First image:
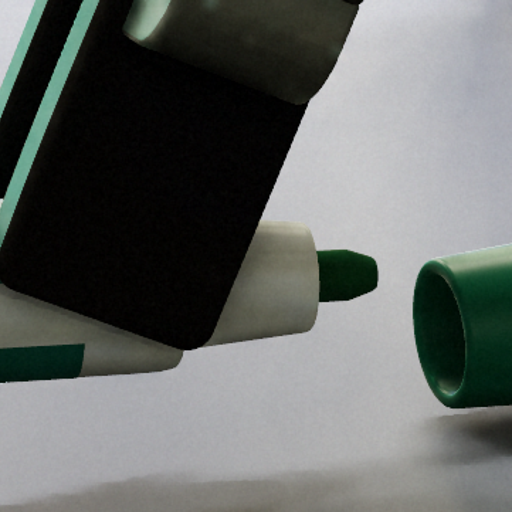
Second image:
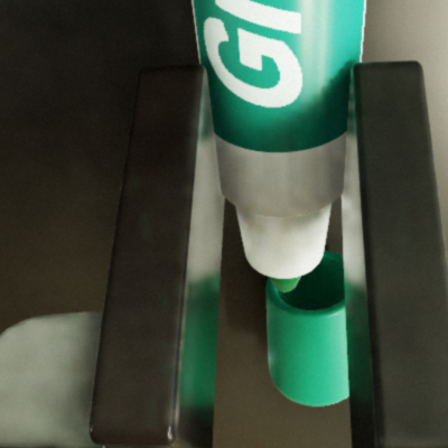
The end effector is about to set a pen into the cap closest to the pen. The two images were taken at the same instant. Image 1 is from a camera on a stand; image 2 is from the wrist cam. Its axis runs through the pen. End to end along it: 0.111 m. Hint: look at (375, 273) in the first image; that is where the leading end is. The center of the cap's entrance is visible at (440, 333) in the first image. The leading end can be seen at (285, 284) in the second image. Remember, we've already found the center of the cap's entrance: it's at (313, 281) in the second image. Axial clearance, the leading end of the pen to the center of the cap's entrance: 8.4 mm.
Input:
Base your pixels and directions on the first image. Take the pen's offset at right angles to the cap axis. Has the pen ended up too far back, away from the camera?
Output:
No
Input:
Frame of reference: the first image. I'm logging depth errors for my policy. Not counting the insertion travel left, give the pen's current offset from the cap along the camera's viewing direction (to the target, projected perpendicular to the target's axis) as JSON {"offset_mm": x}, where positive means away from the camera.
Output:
{"offset_mm": -6.5}
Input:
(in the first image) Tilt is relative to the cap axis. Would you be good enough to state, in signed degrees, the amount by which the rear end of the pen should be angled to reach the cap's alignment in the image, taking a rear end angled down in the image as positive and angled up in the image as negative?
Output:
+5°
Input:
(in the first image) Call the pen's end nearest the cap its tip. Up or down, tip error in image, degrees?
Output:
Down 5°
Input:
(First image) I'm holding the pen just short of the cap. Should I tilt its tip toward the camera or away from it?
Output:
Away from the camera.
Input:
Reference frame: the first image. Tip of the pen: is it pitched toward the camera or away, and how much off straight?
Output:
Toward, 4°
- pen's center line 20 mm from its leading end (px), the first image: (179, 283)
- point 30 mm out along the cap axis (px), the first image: (162, 375)
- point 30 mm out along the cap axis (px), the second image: (294, 127)
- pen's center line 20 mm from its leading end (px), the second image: (282, 179)
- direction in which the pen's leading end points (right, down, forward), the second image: [0.08, 0.75, 0.66]
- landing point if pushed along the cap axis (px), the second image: (291, 322)
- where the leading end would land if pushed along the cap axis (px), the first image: (452, 262)
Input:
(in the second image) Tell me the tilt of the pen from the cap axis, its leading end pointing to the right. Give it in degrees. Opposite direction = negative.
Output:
-5
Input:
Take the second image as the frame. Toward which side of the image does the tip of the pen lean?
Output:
Left
